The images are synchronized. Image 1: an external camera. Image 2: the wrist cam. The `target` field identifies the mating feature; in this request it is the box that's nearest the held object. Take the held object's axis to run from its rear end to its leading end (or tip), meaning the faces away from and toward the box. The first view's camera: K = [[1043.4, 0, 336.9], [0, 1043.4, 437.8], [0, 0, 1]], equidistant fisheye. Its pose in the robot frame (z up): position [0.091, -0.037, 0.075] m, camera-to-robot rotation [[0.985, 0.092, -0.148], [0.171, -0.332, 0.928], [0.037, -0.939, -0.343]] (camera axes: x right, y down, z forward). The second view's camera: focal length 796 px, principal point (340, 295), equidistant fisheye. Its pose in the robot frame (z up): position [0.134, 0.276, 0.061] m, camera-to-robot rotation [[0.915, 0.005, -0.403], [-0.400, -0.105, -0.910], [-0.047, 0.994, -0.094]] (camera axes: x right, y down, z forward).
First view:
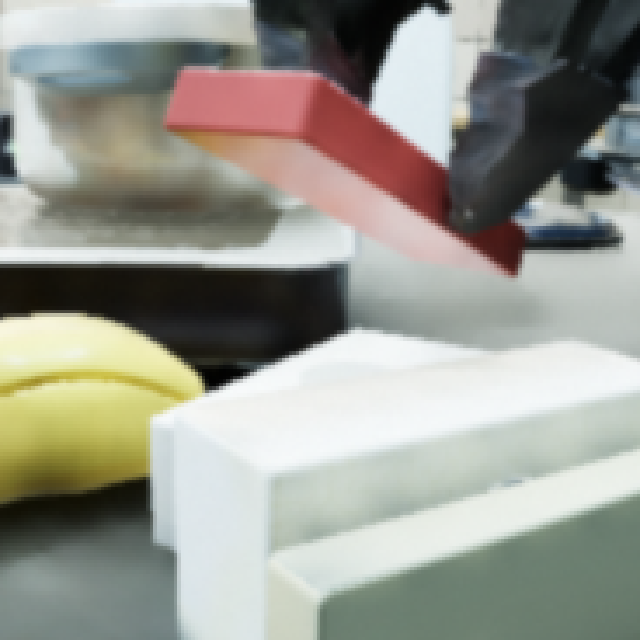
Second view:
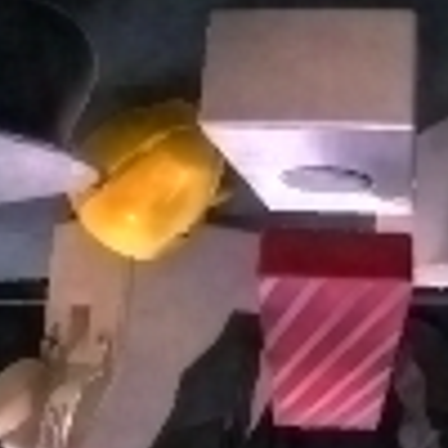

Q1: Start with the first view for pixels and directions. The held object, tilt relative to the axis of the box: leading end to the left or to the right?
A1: Left
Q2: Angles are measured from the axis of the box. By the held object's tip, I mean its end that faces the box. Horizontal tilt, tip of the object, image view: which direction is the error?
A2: Left
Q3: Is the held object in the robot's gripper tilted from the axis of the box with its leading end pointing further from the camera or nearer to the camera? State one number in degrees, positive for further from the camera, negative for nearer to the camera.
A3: -18
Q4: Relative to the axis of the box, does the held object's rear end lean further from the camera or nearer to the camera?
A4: Further
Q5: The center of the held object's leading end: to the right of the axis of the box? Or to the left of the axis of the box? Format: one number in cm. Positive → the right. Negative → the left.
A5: 0.05
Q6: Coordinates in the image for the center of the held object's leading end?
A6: (365, 211)
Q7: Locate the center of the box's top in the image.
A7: (355, 376)
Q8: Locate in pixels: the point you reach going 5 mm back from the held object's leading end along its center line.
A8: (373, 182)
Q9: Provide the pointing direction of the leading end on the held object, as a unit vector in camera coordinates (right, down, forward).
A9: [-0.26, 0.97, 0.04]
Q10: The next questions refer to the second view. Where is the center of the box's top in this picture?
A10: (326, 183)
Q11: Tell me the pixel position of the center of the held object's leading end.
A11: (330, 327)
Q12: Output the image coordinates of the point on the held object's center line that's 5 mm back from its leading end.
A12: (330, 349)
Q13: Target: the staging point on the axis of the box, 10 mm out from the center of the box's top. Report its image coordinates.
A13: (324, 232)
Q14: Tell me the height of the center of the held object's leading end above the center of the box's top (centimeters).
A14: 2.89
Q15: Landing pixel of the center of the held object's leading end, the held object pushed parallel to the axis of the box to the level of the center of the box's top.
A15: (337, 187)
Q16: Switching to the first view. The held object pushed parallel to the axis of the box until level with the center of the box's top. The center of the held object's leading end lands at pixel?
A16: (357, 382)
